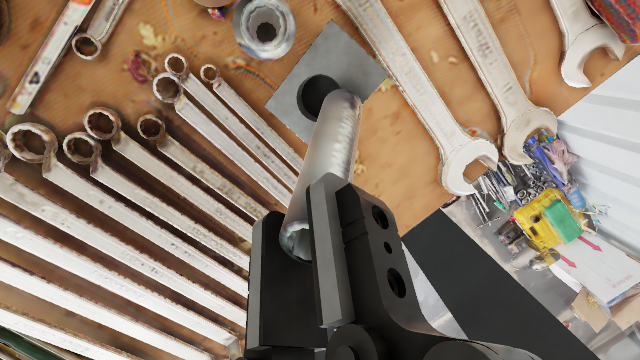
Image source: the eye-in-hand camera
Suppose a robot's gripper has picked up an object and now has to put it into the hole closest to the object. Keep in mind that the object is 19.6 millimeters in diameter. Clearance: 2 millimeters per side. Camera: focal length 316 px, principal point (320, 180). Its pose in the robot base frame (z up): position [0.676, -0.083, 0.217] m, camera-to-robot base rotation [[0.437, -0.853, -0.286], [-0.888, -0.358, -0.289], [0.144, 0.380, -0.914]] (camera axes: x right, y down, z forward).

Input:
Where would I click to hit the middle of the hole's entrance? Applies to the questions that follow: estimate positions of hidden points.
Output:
(319, 99)
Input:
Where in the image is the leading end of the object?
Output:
(342, 108)
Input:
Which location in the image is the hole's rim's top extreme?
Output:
(319, 74)
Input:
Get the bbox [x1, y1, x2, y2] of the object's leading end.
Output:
[322, 88, 362, 126]
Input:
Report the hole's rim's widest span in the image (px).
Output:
49 px
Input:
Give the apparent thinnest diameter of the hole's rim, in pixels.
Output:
46 px
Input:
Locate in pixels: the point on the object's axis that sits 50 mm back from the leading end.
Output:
(328, 167)
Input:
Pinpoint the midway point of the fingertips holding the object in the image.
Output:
(313, 228)
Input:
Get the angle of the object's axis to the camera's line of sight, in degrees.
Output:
26 deg
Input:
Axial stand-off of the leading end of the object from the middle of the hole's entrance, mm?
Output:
Hard to tell from nearly end-on: about 0 to 8 mm. A side view would help.
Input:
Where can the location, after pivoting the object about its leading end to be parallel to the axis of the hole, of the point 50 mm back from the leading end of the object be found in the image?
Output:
(329, 126)
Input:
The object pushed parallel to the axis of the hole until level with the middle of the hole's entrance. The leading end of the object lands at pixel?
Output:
(342, 107)
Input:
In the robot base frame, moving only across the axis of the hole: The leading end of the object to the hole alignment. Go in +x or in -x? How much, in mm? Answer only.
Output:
-x, 2 mm
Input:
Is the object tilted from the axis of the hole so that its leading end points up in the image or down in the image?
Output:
Up
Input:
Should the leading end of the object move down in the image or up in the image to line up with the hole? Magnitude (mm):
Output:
Up, 4 mm
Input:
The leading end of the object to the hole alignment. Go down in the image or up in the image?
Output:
Up
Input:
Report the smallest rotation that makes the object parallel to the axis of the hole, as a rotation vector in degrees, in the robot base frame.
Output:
[-7, 16, -5]
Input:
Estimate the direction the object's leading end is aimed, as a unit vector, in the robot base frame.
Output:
[0.37, -0.14, -0.92]
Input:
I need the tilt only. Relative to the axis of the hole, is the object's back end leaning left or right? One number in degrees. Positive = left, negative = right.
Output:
1
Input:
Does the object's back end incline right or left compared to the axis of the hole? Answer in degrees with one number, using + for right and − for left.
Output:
-1
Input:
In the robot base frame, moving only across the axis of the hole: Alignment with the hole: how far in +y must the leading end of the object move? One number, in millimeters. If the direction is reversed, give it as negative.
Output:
12
